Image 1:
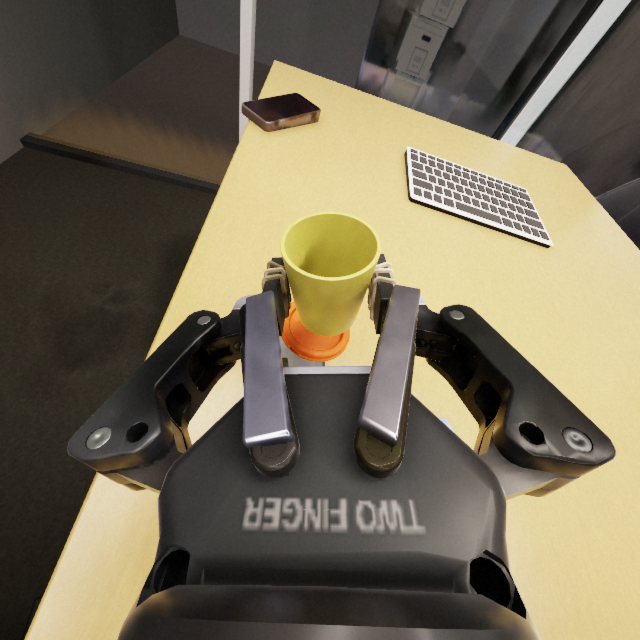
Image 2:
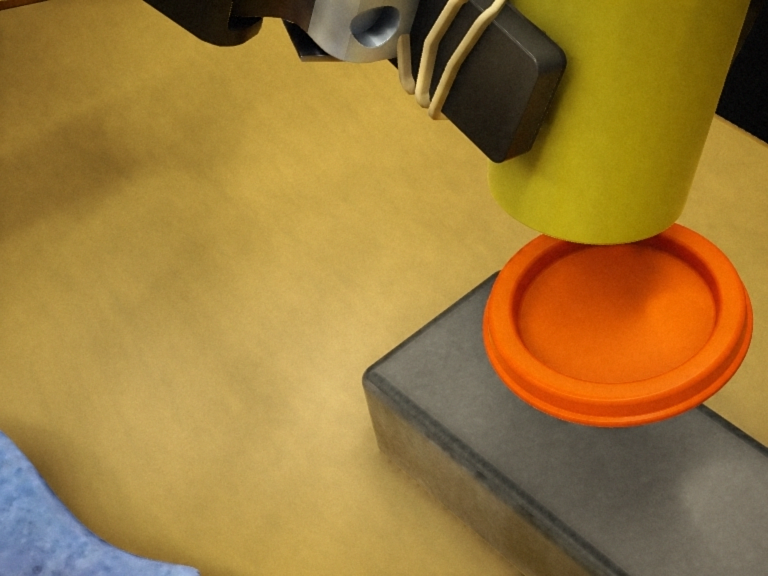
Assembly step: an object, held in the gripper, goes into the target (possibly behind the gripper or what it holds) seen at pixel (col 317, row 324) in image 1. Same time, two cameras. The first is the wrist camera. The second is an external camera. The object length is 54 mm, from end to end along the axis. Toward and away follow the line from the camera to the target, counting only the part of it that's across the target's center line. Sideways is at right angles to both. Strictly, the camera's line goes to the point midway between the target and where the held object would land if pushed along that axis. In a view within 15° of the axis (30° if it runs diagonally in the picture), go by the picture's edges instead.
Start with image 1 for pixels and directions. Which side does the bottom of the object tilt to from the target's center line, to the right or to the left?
Right
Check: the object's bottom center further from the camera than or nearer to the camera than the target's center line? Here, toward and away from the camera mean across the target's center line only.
Nearer
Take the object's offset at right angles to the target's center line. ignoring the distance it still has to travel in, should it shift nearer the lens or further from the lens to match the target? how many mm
further from the lens, 5.7 mm
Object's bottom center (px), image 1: (327, 311)
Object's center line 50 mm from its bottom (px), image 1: (330, 248)
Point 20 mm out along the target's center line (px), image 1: (325, 308)
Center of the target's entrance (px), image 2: (614, 302)
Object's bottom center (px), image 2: (585, 189)
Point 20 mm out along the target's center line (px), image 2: (610, 228)
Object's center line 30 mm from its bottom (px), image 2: (609, 42)
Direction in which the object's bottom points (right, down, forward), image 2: [-0.05, 0.79, 0.61]
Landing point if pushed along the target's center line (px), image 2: (592, 286)
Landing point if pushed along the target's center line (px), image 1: (316, 331)
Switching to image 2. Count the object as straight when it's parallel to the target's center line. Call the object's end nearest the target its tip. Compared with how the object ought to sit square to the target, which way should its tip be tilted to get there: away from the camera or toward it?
Away from the camera
